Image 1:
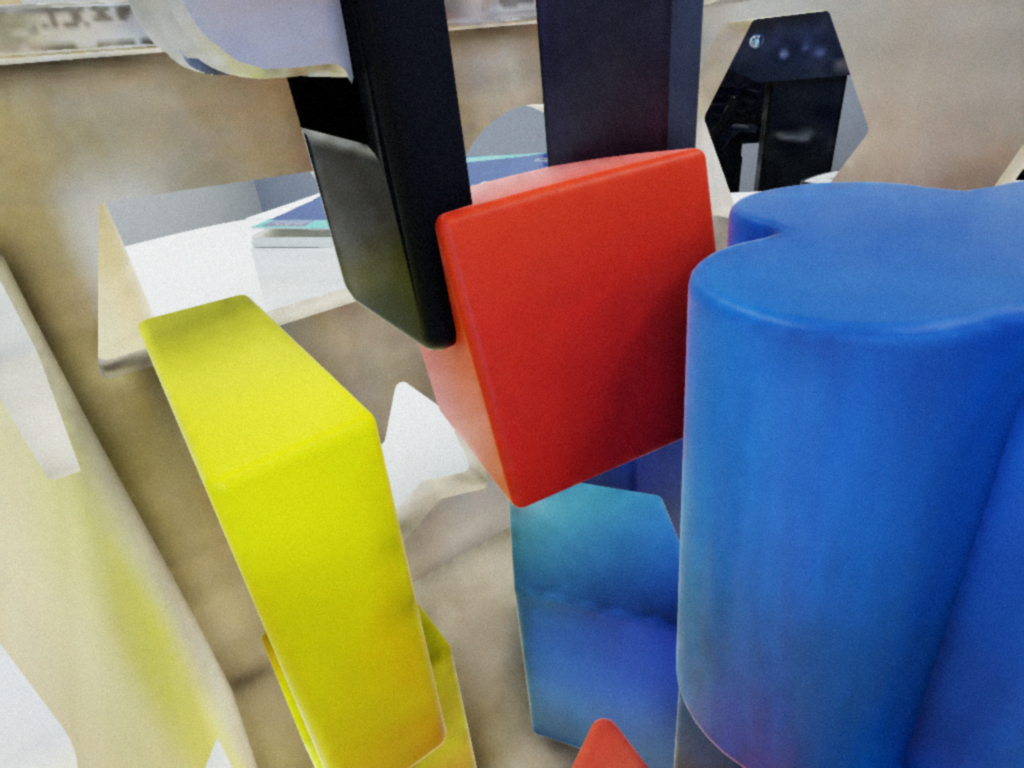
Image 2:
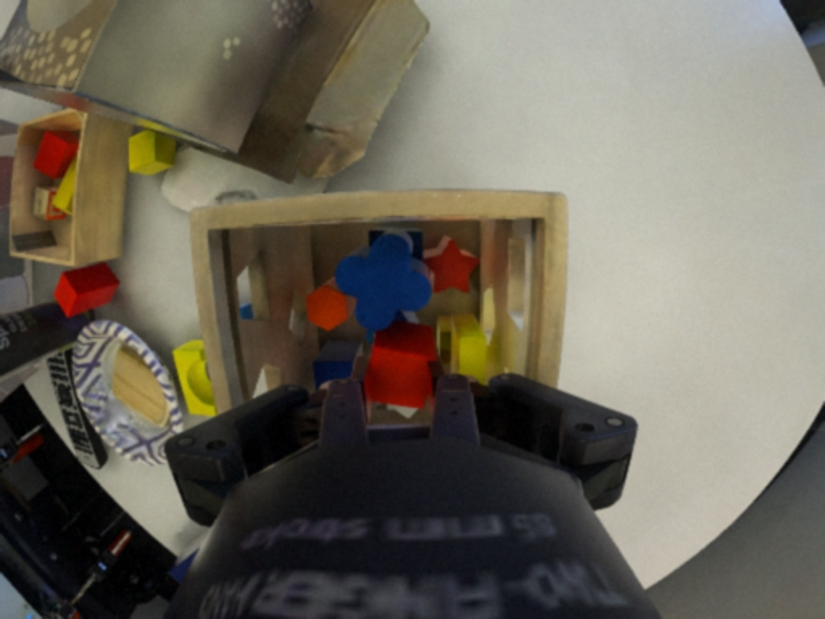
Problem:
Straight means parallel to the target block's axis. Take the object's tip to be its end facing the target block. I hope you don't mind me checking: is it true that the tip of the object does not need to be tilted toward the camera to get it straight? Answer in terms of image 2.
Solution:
Yes

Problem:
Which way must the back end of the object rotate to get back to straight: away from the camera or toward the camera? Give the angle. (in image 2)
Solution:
Toward the camera, 6°

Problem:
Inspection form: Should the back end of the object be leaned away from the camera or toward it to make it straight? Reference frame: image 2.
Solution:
The back end should be leaned 6° toward the camera.

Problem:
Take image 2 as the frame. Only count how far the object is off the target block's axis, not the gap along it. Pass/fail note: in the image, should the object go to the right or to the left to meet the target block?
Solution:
To the left

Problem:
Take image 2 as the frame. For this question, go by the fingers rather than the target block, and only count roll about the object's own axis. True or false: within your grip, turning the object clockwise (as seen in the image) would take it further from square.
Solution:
True

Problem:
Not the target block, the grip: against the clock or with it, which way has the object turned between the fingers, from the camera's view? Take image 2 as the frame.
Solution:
with

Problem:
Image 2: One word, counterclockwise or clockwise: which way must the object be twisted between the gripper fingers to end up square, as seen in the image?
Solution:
counterclockwise

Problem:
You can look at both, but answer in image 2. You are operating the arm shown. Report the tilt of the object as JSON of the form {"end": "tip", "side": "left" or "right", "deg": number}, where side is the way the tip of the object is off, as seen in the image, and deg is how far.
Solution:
{"end": "tip", "side": "left", "deg": 5}

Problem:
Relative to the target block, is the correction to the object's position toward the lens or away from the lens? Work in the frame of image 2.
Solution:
Away from the lens
